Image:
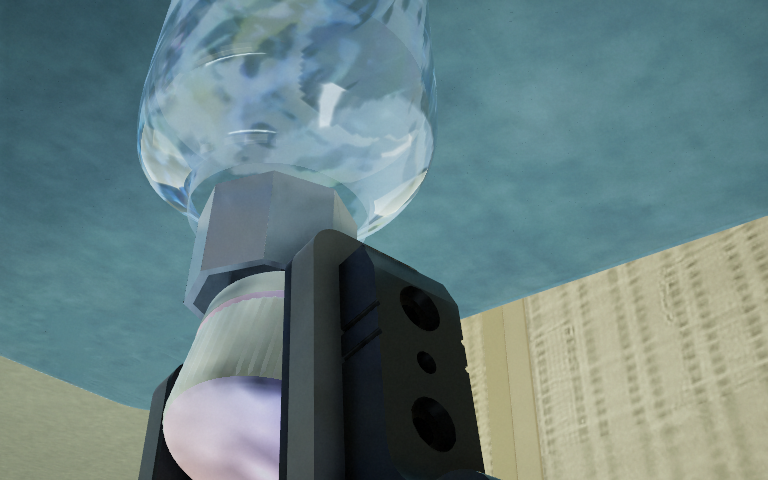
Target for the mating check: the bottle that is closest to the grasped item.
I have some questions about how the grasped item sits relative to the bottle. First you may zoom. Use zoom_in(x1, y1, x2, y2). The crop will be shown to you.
zoom_in(70, 10, 540, 480)
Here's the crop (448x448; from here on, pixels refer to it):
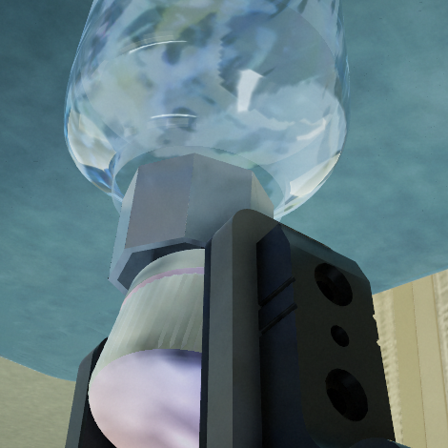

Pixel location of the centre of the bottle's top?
[189, 282]

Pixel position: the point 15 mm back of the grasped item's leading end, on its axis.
[200, 396]

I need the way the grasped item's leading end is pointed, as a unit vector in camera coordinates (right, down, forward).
[0.14, -0.61, 0.78]

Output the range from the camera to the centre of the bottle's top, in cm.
12.7 cm

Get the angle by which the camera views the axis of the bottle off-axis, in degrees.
59.5

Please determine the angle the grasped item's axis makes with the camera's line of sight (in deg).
47.7

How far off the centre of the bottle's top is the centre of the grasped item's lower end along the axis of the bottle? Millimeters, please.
6.8 mm

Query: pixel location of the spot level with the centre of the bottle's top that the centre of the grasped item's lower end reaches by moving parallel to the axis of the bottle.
[226, 287]

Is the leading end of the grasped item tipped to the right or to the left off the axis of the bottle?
right

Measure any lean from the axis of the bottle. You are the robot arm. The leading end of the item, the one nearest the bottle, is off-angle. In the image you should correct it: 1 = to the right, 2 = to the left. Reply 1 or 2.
2

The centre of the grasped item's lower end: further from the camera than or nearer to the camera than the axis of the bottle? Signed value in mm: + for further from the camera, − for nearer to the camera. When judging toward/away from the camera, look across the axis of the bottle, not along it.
+0.6

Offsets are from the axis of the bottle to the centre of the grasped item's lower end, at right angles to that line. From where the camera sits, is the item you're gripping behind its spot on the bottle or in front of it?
Behind

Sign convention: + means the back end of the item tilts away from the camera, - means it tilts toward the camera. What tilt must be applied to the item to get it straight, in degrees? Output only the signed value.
+15.1

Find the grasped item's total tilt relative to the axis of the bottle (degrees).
18.0
